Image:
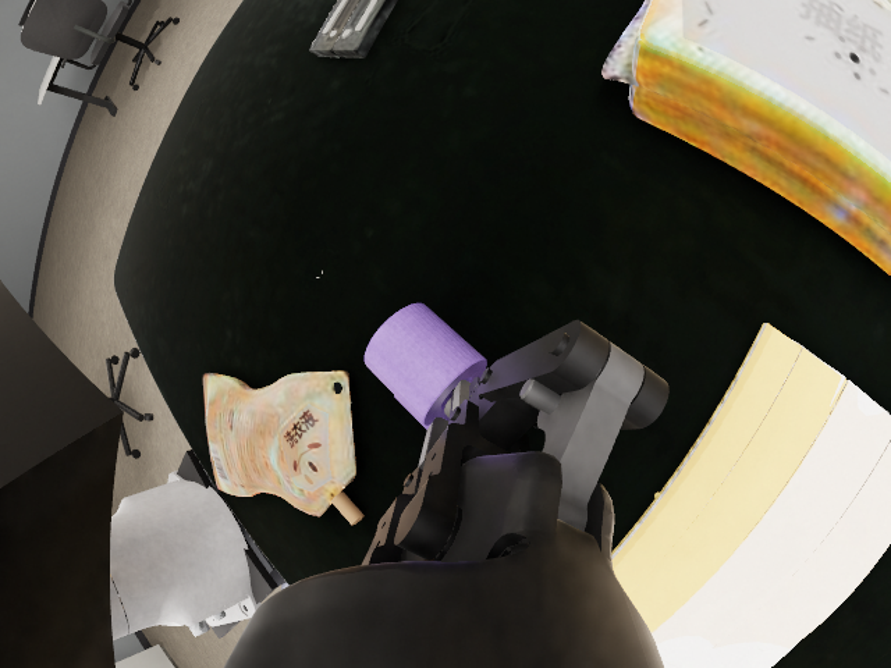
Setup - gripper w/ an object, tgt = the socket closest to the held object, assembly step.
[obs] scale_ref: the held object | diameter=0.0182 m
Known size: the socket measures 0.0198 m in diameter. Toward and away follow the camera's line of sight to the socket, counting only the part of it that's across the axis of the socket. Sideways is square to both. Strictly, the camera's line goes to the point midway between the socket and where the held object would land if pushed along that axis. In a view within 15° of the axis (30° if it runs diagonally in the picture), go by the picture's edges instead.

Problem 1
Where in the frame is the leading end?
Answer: (456, 401)

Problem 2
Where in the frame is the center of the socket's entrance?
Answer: (456, 393)

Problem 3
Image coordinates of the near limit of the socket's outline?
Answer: (452, 389)

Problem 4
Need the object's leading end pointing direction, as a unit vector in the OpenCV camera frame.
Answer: [-0.62, -0.56, 0.55]

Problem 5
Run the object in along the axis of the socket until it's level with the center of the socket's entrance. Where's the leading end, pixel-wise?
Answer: (451, 397)

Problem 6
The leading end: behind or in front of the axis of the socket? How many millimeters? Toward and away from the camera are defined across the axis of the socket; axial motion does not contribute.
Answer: Can't tell exactly from this view: probably between 6 mm in front and 7 mm behind. I'd look again from closer, or from another side.

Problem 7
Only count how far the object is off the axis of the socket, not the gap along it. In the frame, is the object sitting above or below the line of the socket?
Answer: Below

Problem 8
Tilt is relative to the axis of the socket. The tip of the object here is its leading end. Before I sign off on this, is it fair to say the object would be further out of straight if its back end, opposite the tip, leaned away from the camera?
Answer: No

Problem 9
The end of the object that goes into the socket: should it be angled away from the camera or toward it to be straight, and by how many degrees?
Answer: Toward the camera, 14°
